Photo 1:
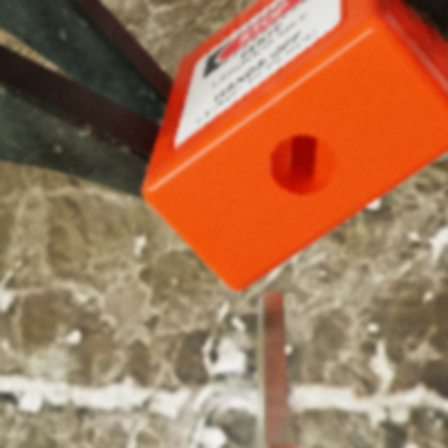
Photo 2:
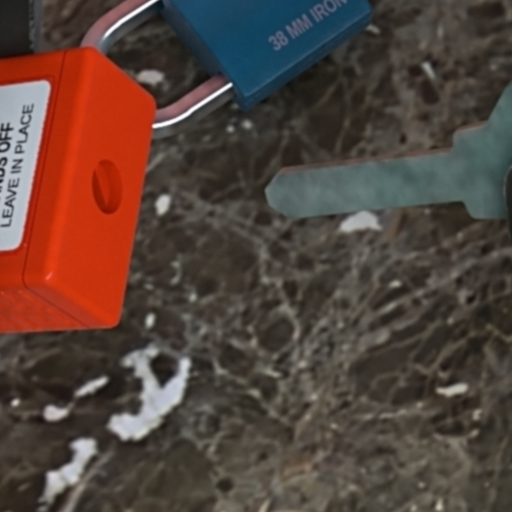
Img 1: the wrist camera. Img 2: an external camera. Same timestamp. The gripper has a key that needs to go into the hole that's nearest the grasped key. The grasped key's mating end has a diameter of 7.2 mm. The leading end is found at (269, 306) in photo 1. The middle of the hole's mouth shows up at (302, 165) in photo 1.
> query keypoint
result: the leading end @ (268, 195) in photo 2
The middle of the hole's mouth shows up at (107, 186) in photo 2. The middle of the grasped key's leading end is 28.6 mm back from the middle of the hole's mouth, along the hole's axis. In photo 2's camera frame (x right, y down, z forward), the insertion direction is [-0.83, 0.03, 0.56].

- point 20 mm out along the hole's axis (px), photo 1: (299, 245)
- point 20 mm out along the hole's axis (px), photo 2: (221, 175)
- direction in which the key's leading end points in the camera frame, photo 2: [-0.86, 0.06, 0.51]
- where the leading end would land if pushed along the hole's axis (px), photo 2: (103, 210)
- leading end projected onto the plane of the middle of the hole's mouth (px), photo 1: (279, 182)

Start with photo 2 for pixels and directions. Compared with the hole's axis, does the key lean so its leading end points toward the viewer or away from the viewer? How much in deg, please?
3° toward

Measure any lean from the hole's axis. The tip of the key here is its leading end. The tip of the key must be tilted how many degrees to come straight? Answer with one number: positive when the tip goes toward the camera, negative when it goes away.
-3°

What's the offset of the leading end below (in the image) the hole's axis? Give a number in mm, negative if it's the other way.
3.4

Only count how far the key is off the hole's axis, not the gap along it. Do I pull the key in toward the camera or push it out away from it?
Push it out away from the camera, 1.7 mm.

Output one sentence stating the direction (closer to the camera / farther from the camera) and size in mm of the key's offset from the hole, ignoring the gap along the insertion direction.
The key is 1.7 mm closer to the camera.
